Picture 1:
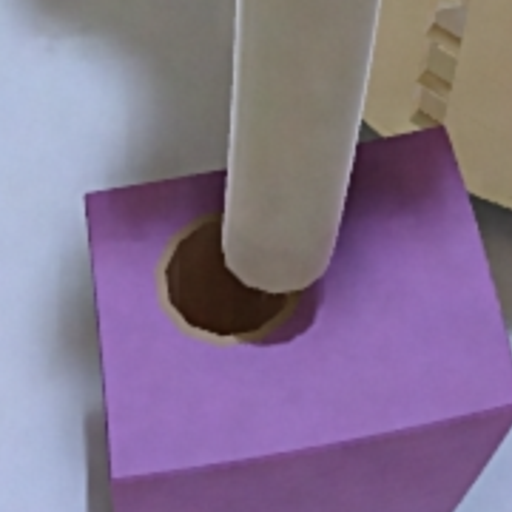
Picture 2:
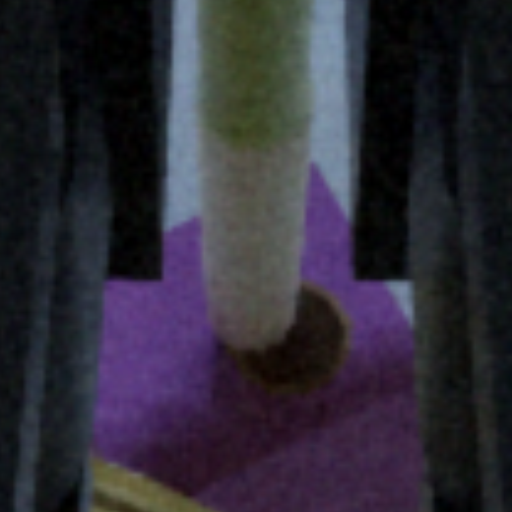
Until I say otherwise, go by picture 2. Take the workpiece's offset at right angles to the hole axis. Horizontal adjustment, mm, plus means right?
3.2 mm
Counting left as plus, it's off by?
3.2 mm
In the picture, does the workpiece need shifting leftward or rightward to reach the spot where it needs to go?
It needs shifting rightward.
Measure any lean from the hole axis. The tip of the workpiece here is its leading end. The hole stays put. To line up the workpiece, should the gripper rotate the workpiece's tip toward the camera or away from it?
Rotate the tip 10° toward the camera.
